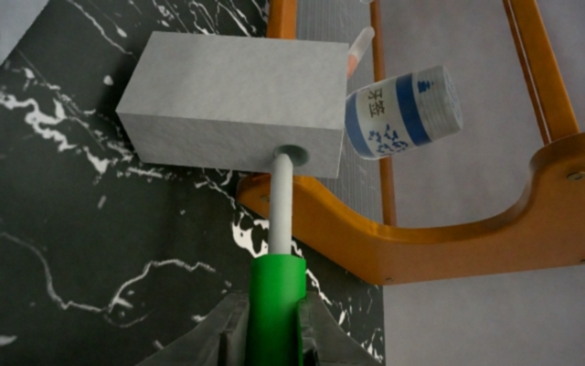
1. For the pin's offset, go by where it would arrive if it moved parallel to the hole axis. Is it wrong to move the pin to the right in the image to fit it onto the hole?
No
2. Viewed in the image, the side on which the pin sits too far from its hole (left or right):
Left
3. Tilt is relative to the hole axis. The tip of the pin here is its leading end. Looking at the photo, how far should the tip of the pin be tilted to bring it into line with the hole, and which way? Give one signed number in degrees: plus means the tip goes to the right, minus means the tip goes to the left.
6°
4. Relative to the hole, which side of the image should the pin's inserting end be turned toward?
Right
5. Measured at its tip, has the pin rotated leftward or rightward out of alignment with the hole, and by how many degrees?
Leftward, 6°
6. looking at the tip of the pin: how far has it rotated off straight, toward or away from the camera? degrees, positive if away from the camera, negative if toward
-5°
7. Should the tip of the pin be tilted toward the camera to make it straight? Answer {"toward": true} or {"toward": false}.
{"toward": false}
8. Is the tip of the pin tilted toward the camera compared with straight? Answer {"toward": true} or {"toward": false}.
{"toward": true}
